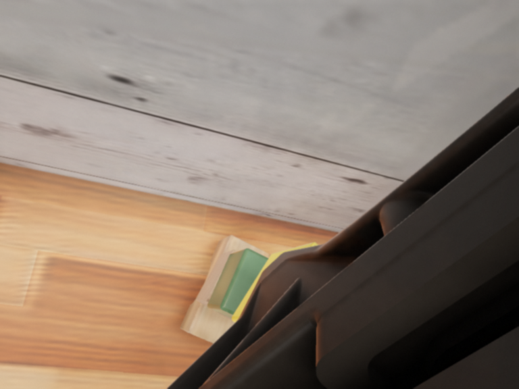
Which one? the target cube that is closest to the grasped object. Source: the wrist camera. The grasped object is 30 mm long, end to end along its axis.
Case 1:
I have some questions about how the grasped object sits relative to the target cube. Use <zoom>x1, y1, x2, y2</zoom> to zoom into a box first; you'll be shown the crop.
<zoom>150, 139, 400, 389</zoom>
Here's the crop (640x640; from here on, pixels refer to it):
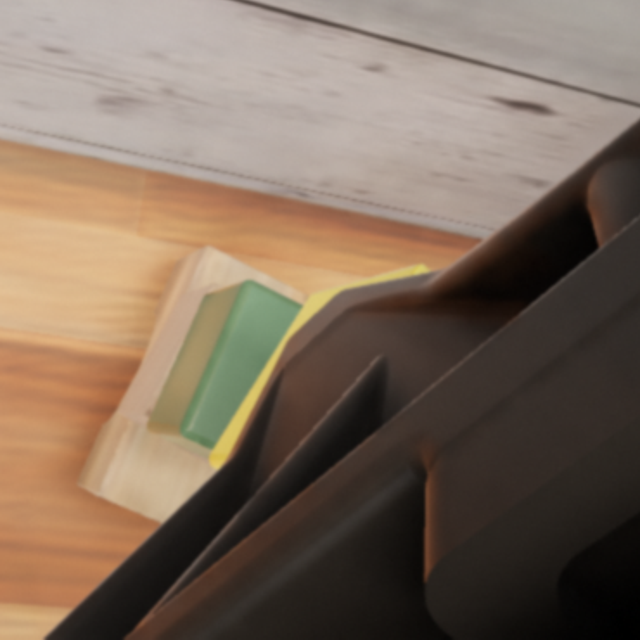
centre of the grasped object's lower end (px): (335, 431)
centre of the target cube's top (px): (285, 387)
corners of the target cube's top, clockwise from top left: (247, 274), (383, 343), (323, 501), (178, 434)
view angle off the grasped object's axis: 28 degrees
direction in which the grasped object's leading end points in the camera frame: [-0.42, 0.25, 0.87]
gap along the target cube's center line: 34 mm
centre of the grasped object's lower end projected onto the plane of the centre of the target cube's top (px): (260, 424)
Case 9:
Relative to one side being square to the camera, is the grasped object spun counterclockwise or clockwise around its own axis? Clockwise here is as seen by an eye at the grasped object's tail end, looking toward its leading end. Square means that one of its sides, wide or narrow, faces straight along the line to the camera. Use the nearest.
clockwise
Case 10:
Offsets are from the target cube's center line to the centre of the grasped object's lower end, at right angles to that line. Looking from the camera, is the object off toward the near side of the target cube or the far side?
Near side
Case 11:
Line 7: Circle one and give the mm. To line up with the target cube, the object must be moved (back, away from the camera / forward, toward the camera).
Back, away from the camera, 4 mm
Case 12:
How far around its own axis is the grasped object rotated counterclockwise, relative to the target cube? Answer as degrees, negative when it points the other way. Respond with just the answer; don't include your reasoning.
-12
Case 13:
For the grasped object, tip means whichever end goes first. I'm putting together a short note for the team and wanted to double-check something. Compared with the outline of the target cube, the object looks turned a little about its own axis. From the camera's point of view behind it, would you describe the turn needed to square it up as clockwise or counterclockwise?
Counterclockwise
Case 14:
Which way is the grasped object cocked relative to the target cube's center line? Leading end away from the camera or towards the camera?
towards
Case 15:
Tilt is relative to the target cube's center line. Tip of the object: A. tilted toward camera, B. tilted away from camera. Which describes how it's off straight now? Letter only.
A
